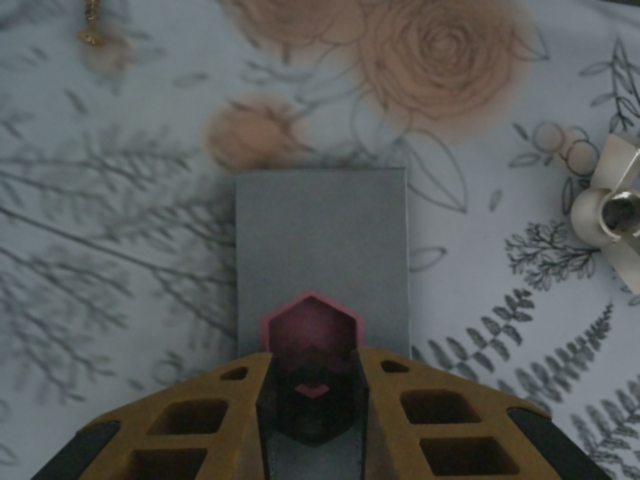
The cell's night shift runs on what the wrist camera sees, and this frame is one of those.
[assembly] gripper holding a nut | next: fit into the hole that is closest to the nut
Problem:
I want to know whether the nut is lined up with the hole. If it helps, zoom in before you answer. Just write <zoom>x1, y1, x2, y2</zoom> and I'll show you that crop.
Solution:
<zoom>210, 180, 510, 480</zoom>
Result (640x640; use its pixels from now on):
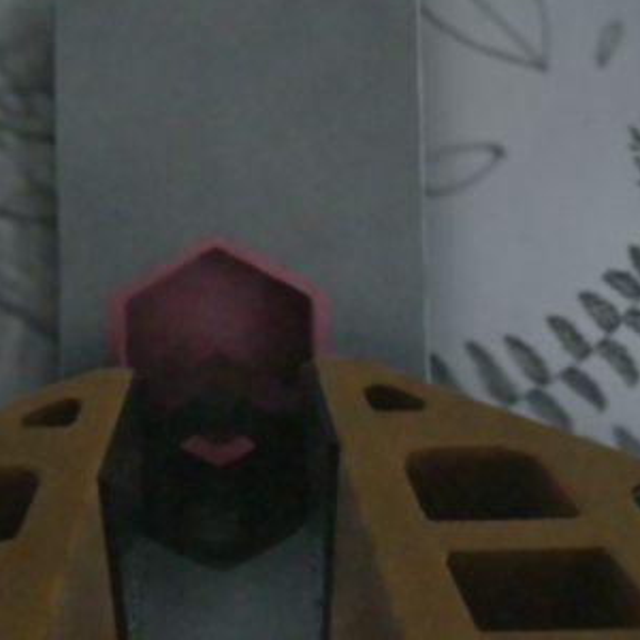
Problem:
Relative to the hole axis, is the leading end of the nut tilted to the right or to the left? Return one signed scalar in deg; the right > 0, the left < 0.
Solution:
-1
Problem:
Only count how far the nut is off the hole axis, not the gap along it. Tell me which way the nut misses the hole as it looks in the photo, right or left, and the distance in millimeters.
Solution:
Right, 0.7 millimeters
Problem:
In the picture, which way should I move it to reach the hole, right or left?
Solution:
left
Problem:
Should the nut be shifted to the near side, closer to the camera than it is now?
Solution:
Yes
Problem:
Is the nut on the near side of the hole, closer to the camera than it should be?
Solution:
No
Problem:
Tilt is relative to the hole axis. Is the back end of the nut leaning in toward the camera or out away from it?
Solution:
away
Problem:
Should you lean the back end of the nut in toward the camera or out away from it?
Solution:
toward
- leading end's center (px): [219, 435]
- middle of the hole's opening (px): [217, 356]
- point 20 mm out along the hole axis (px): [214, 411]
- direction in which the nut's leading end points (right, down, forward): [-0.01, -0.11, 0.99]
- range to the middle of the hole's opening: 10.3 cm
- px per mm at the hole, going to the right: 9.0
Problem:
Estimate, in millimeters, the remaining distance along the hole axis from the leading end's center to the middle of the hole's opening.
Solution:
Hard to tell when looking along the axis: roughly 0 to 5 mm. A side view would help.
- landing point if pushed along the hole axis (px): [220, 431]
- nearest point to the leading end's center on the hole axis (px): [217, 359]
